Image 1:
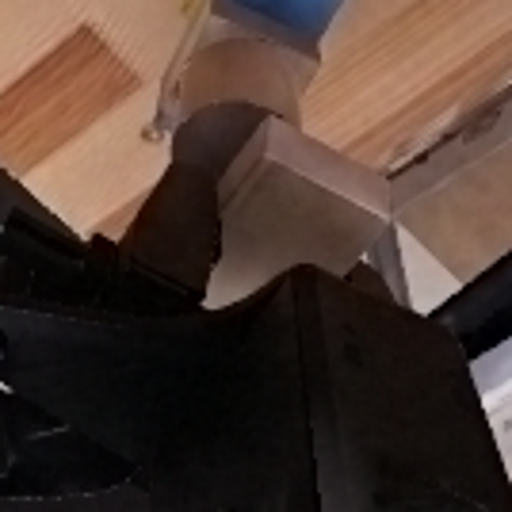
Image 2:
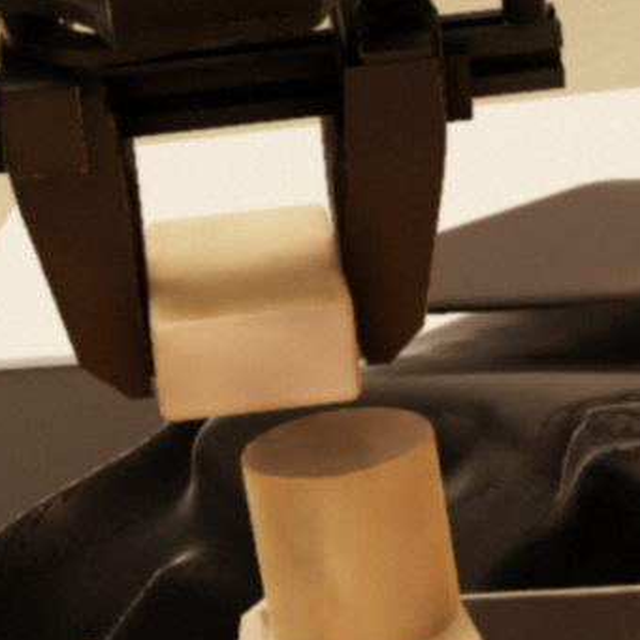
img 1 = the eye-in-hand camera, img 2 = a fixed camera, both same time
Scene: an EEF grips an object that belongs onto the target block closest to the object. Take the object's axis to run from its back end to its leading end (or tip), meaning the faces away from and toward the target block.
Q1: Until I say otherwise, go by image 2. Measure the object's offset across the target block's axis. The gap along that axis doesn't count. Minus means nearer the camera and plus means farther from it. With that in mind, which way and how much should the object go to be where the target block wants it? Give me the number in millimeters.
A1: -9.8 mm
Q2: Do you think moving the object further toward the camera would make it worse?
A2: No
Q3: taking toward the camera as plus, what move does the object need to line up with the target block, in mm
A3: +9.8 mm
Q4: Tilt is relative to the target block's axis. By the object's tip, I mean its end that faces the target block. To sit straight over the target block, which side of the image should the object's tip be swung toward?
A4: Right
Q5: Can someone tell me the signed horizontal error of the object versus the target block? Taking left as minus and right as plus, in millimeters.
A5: -10.2 mm
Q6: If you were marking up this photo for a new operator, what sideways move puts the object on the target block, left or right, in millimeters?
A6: Right, 10.2 mm
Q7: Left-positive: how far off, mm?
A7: 10.2 mm
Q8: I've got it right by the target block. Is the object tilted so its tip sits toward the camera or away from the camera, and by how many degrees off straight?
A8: Tip toward the camera, 2.8°
